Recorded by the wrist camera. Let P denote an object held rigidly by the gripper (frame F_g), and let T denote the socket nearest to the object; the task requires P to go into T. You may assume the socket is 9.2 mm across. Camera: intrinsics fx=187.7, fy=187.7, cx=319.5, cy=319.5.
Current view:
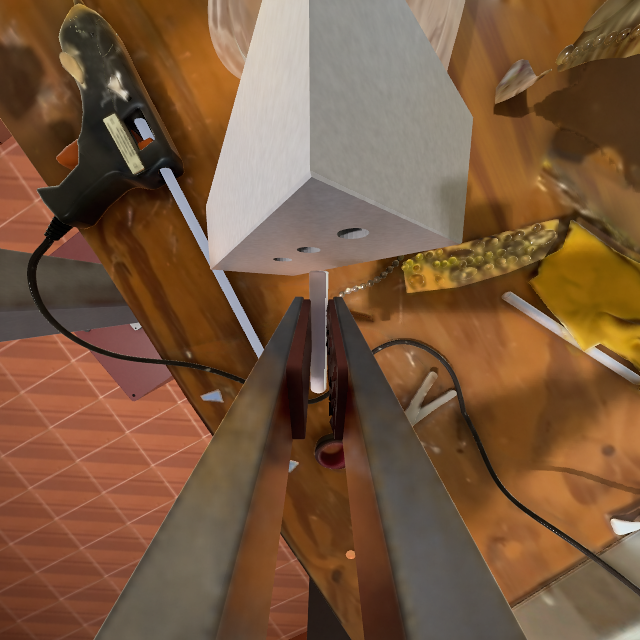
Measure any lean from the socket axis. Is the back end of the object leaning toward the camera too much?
No
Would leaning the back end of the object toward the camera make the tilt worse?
No
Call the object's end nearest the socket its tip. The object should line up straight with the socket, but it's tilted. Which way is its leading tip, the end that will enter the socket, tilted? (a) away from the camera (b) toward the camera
b
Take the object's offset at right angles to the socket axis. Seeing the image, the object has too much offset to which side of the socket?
The right
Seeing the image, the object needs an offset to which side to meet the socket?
The left
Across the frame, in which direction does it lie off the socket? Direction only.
right
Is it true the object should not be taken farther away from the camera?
No
